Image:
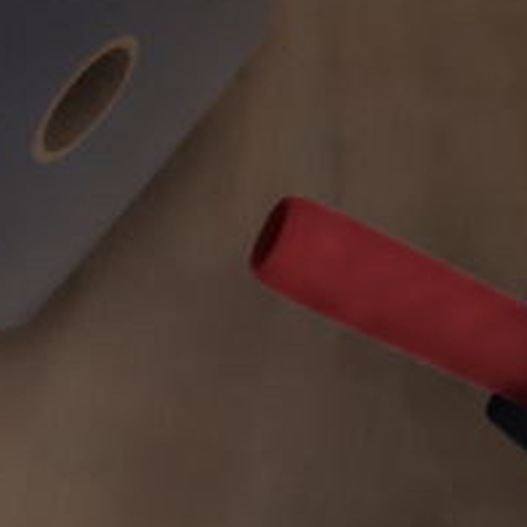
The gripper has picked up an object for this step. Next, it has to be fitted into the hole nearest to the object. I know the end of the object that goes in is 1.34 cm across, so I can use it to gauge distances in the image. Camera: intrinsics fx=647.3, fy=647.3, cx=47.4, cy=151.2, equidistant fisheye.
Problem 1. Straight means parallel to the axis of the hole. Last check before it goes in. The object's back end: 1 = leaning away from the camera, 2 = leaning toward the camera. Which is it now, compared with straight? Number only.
1

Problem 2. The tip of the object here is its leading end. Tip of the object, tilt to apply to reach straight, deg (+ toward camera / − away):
-12°

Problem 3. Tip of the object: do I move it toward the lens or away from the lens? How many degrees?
Away from the lens, 12°

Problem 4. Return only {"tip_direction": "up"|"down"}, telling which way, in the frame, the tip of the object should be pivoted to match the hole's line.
{"tip_direction": "up"}

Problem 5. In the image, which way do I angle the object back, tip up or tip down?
Tip up

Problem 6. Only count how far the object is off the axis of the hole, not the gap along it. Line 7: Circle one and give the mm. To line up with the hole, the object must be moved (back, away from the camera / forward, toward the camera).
Forward, toward the camera, 6.0 mm

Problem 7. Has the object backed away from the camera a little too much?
Yes
